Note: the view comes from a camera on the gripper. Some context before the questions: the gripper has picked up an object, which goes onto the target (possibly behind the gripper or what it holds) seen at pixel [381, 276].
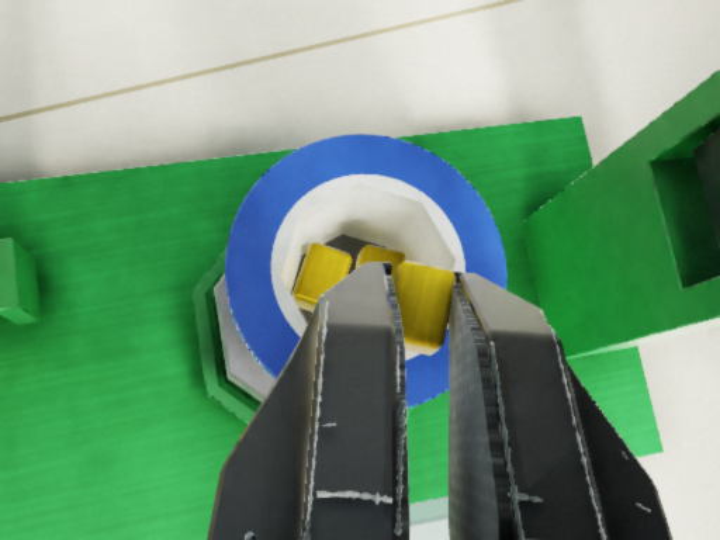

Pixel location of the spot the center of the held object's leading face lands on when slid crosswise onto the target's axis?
(413, 238)
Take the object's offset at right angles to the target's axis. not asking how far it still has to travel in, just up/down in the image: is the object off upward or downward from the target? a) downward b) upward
a
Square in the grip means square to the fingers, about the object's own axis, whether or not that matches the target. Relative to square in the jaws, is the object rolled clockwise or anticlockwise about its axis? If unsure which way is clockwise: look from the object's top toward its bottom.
clockwise
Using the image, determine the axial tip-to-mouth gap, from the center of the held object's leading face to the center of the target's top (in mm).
26.3
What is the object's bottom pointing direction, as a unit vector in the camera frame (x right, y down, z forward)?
[-0.02, 0.23, 0.97]
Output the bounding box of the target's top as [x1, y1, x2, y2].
[353, 241, 408, 311]
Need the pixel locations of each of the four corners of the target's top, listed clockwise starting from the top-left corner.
(363, 241), (408, 250), (398, 311), (353, 302)
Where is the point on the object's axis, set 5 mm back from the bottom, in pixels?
(419, 307)
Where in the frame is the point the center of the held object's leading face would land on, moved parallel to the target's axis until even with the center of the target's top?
(382, 338)
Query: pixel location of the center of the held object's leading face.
(415, 313)
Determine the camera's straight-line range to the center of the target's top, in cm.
14.0 cm
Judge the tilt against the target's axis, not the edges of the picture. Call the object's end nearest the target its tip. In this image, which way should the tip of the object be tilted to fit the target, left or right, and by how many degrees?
Left, 8 degrees
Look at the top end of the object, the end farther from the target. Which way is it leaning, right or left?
Left
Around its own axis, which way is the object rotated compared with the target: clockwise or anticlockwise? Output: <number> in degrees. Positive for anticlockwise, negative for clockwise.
-2
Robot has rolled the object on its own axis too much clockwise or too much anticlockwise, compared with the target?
clockwise
